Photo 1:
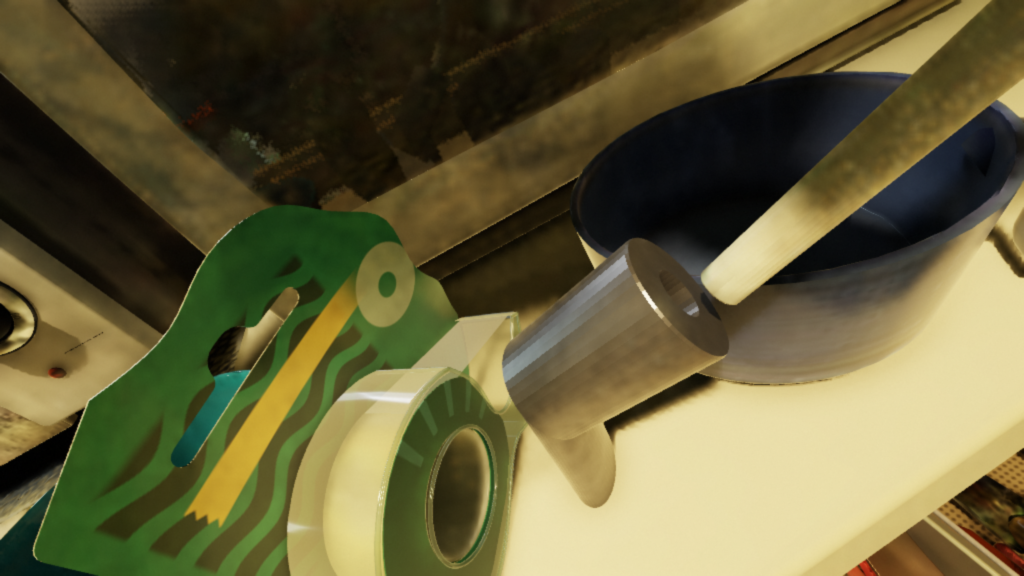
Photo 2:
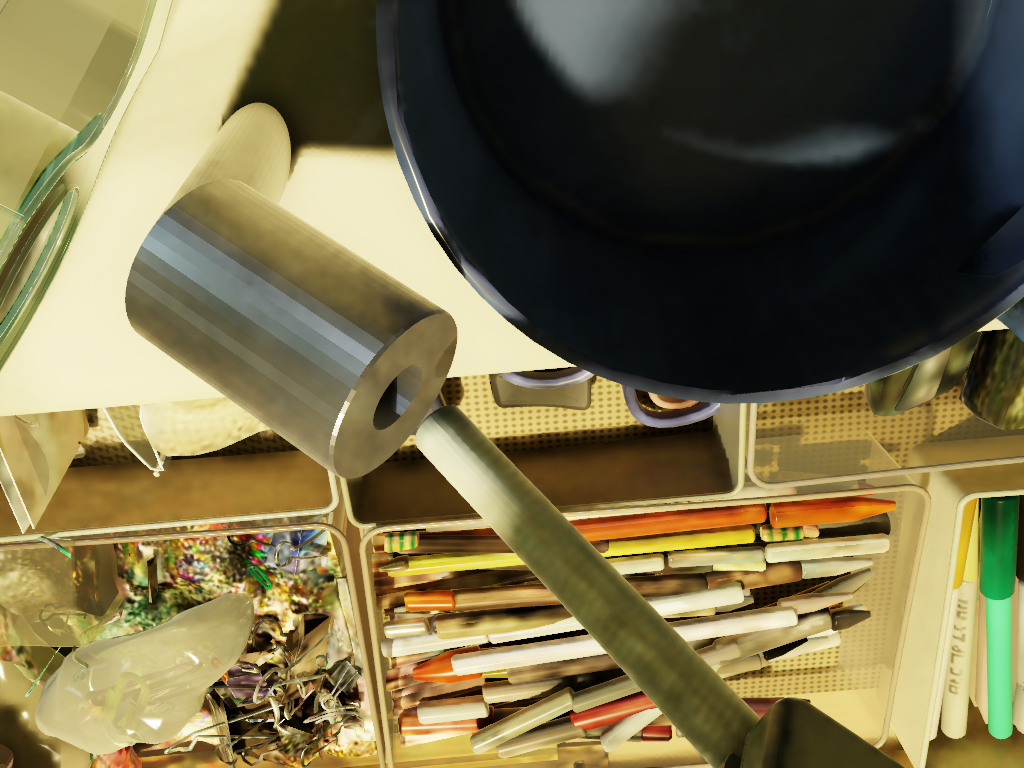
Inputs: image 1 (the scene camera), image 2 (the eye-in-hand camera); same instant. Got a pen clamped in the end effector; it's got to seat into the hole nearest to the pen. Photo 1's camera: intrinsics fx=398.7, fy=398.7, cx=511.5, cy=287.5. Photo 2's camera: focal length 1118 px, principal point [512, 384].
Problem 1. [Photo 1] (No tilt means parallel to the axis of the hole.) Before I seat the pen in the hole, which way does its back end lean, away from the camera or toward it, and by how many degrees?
Toward the camera, by 13.1 degrees.
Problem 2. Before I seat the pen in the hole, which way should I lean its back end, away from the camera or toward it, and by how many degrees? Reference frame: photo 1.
Away from the camera, by 13.1 degrees.
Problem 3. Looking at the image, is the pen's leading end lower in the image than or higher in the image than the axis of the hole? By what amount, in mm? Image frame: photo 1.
Lower, 3.2 mm
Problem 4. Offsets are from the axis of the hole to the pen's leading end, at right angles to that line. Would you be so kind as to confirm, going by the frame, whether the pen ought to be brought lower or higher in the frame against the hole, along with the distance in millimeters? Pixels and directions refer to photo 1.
Higher, 3.2 mm
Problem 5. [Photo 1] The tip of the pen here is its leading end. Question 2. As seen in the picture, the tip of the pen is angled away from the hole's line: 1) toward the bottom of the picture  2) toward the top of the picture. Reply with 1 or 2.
1
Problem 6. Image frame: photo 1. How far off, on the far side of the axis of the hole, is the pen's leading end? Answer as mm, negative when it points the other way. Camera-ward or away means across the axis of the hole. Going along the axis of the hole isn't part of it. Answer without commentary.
0.5
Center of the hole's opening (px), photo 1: [679, 292]
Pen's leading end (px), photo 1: [718, 288]
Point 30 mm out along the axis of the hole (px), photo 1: [849, 175]
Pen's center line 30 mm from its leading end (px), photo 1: [889, 141]
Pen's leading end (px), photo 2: [436, 425]
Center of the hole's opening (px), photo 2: [398, 397]
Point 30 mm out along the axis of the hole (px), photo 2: [575, 516]
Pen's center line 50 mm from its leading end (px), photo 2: [688, 691]
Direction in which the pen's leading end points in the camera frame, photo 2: [-0.63, -0.62, 0.46]
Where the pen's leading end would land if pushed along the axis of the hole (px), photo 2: [404, 403]
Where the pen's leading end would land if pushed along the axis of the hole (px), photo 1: [691, 306]
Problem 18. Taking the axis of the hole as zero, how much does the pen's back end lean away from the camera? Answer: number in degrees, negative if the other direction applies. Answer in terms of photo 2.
-10.3
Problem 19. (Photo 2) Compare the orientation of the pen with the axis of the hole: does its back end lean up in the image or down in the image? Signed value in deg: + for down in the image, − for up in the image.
10.9
